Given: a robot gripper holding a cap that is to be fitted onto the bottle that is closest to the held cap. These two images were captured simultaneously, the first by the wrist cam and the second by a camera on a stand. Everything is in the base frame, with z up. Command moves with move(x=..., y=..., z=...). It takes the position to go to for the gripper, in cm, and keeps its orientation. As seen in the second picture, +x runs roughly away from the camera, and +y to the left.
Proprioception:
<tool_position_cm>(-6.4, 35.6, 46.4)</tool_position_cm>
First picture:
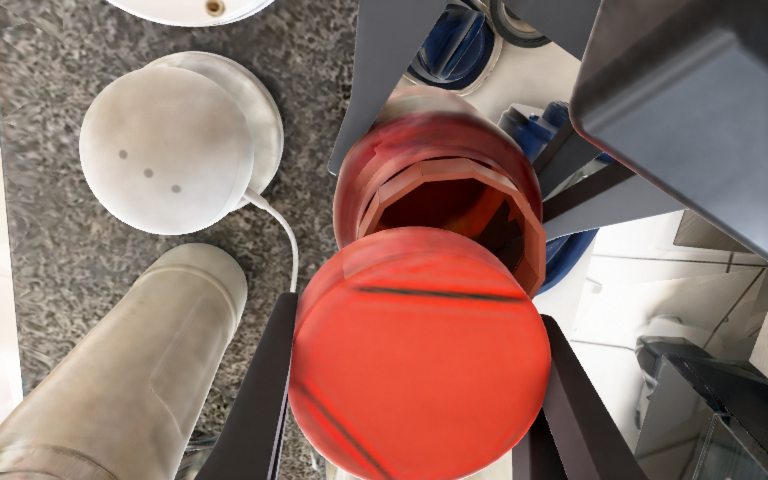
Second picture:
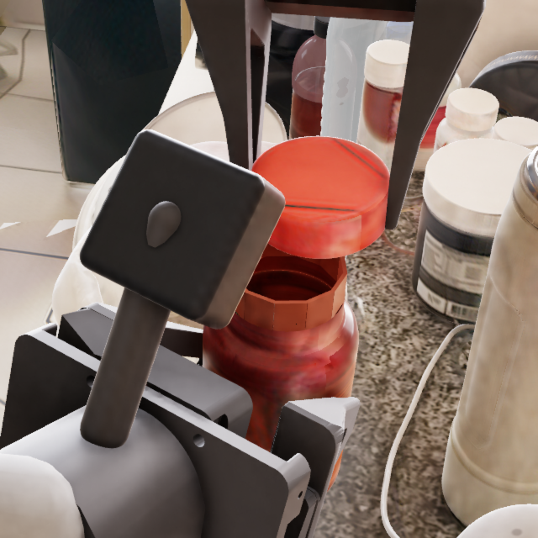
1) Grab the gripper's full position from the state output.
(-6.4, 35.6, 46.4)

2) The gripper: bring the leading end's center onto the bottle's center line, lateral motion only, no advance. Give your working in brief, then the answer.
Now at (-6.4, 35.6, 46.4)
Move by (-1.0, 1.0, 0.0)
x: -6.4 - 1.0 = -7.4
y: 35.6 + 1.0 = 36.6
z: 46.4 + 0.0 = 46.4
Answer: move(x=-7.4, y=36.6, z=46.4)

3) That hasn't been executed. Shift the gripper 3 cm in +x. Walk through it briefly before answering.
Now at (-6.4, 35.6, 46.4)
Move by (3.0, 0.0, 0.0)
x: -6.4 + 3.0 = -3.4
y: 35.6 + 0.0 = 35.6
z: 46.4 + 0.0 = 46.4
Answer: move(x=-3.4, y=35.6, z=46.4)
